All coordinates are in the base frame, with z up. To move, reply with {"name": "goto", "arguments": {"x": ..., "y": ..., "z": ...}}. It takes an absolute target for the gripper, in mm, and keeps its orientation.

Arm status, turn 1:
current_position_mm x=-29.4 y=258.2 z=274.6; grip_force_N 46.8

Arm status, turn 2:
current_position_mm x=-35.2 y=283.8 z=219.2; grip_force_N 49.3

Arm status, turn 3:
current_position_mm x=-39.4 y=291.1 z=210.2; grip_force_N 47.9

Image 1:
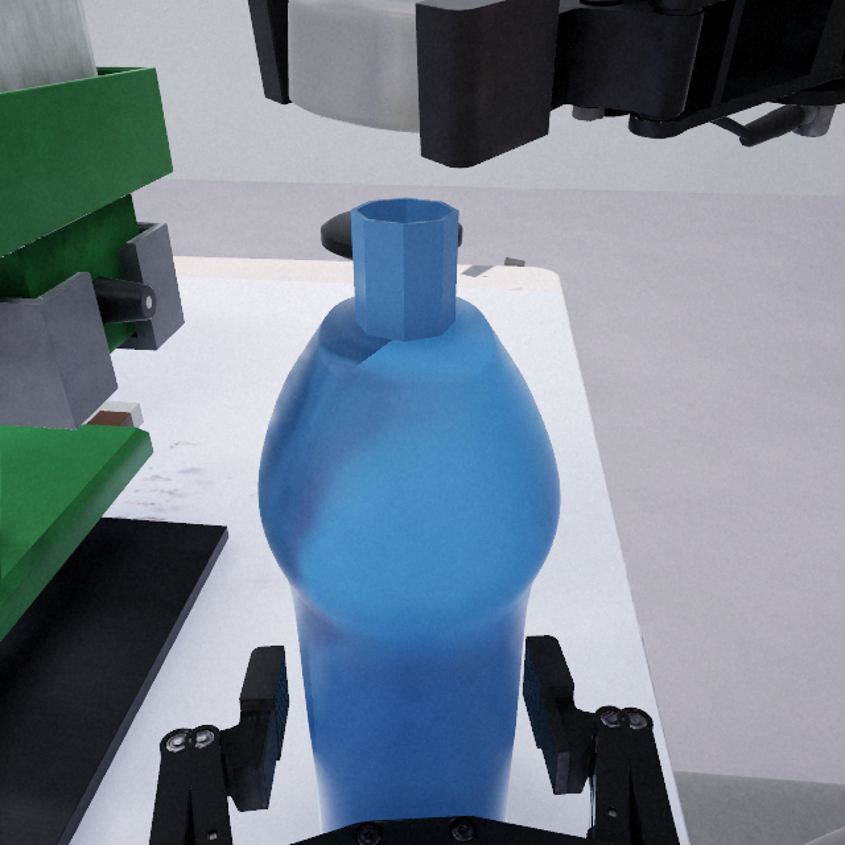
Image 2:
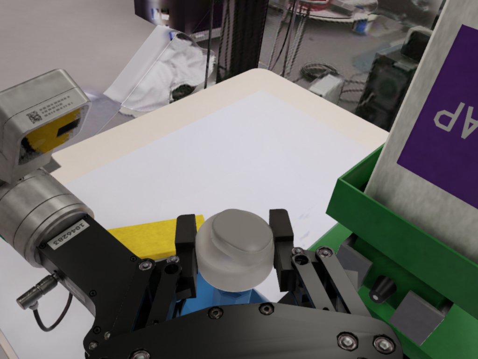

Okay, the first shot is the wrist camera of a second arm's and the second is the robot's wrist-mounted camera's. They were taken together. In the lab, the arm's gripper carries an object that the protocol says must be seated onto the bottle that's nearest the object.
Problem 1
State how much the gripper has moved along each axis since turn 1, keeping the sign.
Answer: x=-10.0 y=32.9 z=-64.4
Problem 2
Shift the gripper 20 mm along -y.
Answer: {"name": "goto", "arguments": {"x": -39.4, "y": 271.1, "z": 210.2}}
